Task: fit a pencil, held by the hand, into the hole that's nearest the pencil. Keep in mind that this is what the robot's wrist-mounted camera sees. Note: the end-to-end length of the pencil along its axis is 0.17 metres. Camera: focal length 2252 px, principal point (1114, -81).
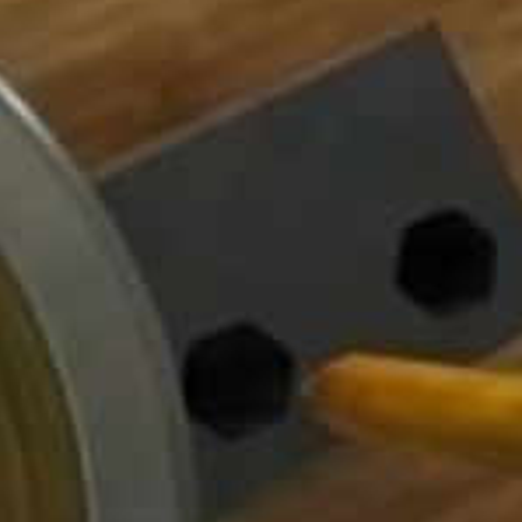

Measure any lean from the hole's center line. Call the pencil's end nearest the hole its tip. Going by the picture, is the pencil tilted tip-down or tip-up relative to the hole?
tip-up
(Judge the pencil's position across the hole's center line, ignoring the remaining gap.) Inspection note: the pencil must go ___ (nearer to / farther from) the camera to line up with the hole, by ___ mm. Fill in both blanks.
Farther from, 3 mm
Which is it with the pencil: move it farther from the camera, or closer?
Move it farther from the camera, 3 mm.
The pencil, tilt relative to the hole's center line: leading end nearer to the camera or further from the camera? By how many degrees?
Further, 4 deg
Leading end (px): (300, 385)
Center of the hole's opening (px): (238, 381)
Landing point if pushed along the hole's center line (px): (207, 392)
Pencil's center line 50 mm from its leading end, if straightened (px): (508, 371)
